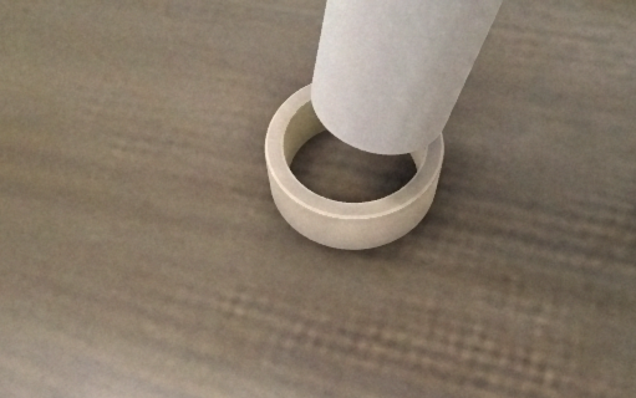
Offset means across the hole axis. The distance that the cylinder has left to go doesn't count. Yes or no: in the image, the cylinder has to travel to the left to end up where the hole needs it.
Yes
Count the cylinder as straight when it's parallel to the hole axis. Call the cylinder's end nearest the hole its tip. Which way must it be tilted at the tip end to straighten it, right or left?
right
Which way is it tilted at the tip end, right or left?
left
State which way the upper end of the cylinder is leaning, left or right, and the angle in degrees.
Right, 9 degrees
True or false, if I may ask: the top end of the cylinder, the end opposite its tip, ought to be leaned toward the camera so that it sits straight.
True
